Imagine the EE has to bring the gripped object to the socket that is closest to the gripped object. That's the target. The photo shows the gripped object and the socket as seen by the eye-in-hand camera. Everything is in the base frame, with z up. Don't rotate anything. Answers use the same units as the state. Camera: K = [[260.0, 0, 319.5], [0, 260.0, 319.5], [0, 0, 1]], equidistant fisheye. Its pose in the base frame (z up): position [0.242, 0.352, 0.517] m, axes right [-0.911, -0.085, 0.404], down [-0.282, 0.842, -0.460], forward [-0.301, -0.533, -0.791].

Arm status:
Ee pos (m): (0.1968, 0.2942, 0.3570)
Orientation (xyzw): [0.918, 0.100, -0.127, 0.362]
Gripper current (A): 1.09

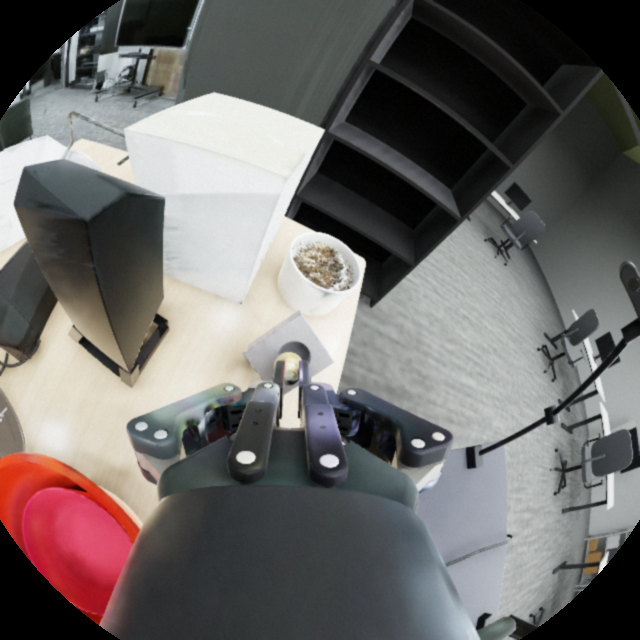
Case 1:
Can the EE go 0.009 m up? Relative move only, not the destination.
(0.0000, 0.0000, 0.0090)
